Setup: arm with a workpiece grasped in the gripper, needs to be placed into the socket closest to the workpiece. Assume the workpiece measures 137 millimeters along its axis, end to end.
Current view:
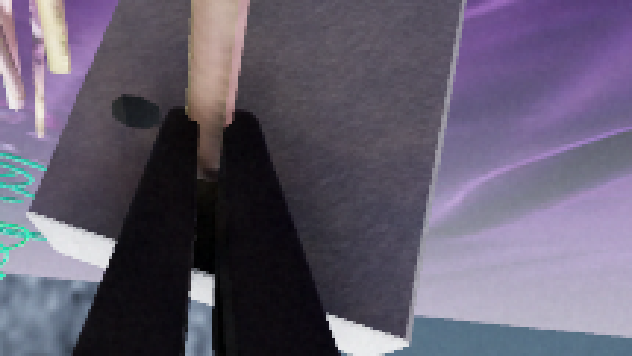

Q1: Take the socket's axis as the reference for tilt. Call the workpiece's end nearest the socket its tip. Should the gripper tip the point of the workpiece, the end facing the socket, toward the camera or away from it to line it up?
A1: Away from it
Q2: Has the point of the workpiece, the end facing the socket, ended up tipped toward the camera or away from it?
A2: Toward the camera
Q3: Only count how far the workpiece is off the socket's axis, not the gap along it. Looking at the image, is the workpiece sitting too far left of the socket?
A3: No
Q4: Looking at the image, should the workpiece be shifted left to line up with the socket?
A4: Yes
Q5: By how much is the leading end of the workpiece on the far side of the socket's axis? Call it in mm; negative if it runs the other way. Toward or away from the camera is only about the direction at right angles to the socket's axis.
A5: -8.5
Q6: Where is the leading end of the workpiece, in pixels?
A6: (204, 170)
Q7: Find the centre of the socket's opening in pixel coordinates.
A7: (135, 111)
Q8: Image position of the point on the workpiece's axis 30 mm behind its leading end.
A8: (215, 44)
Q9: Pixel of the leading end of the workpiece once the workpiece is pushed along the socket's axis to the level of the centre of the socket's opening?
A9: (204, 172)
